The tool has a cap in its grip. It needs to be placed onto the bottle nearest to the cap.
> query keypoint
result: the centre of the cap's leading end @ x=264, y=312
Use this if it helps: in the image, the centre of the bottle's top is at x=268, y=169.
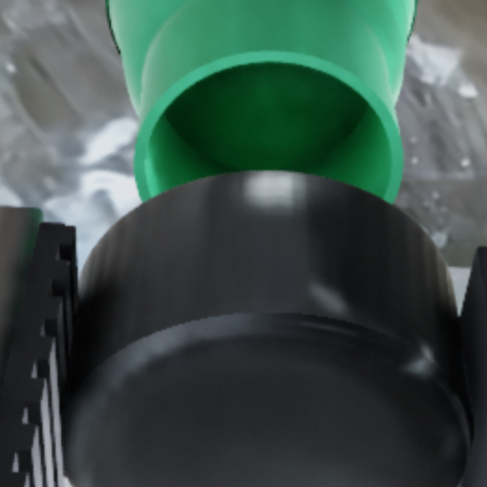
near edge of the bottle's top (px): x=264, y=49
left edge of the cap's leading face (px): x=77, y=317
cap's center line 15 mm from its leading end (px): x=266, y=441
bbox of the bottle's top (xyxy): [132, 50, 404, 274]
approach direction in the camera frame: [-0.01, -0.57, 0.82]
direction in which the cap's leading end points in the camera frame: [0.00, -0.65, 0.76]
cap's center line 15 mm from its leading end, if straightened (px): x=268, y=430
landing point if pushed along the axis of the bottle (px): x=261, y=205
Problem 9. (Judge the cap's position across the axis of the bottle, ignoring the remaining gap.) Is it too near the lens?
No
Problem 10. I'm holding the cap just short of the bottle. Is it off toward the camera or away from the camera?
It's off away from the camera.
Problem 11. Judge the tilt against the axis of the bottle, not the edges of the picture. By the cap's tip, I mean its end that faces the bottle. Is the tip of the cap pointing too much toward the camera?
Yes
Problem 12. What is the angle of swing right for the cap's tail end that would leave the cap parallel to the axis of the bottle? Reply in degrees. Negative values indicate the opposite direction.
1
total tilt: 5°
